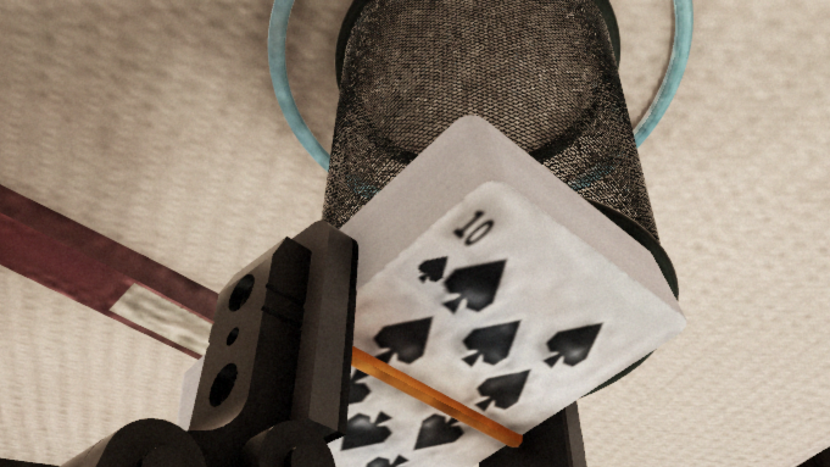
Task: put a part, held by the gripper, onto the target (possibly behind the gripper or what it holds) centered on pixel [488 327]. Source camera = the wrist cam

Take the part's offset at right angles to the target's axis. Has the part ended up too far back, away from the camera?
No
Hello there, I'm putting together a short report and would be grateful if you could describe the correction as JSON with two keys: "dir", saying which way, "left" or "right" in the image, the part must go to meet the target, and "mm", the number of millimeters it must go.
{"dir": "right", "mm": 16.0}
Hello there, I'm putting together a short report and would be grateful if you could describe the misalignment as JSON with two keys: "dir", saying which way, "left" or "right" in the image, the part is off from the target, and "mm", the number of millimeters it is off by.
{"dir": "left", "mm": 16.0}
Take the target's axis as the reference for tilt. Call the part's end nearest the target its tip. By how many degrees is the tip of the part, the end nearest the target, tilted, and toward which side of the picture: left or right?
7.9° to the left
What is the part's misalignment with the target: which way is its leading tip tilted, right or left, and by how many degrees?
Left, 7.9 degrees
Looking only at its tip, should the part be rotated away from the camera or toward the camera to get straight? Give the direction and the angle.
Toward the camera, 5.9°
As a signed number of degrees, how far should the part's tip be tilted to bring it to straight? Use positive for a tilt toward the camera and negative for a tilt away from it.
+5.9°
